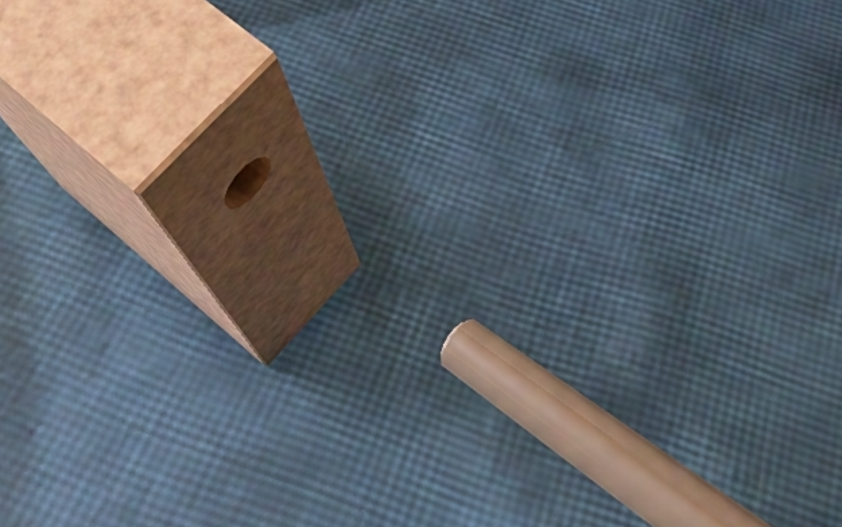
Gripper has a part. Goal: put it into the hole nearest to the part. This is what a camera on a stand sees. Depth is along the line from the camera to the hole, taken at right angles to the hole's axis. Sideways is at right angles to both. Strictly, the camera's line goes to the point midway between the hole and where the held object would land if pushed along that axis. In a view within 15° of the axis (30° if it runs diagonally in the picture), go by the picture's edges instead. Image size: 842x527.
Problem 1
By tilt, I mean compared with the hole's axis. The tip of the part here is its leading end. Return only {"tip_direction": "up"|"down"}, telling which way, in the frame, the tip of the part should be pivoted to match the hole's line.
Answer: {"tip_direction": "up"}
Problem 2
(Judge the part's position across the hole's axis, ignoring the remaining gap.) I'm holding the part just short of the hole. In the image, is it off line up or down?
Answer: up
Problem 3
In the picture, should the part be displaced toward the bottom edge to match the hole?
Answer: Yes
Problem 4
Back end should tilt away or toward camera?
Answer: away
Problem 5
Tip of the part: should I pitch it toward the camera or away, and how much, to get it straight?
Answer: Toward, 5°
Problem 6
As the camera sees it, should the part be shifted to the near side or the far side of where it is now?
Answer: the far side
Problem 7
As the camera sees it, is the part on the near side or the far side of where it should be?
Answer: the near side
